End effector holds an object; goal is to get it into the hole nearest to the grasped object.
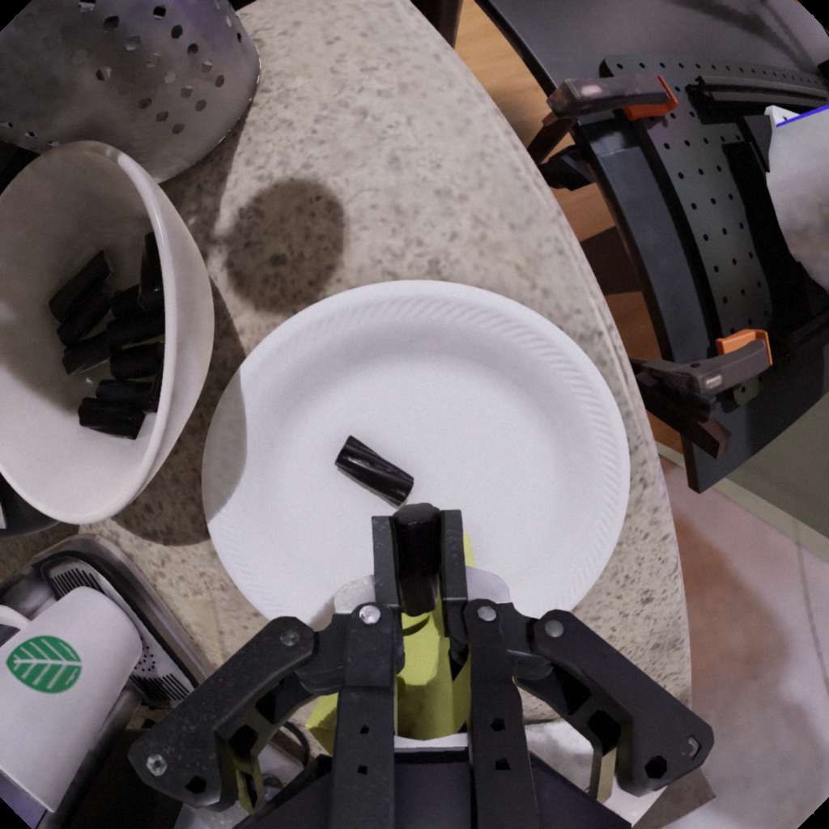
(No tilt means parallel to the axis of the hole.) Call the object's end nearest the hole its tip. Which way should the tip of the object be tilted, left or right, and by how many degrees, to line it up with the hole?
Right, 12.1 degrees
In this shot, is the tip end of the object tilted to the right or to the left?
It's tilted to the left.
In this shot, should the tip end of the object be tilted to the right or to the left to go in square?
It should be tilted to the right.
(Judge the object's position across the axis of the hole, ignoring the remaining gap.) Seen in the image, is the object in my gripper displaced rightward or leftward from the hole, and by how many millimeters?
Rightward, 5.6 mm
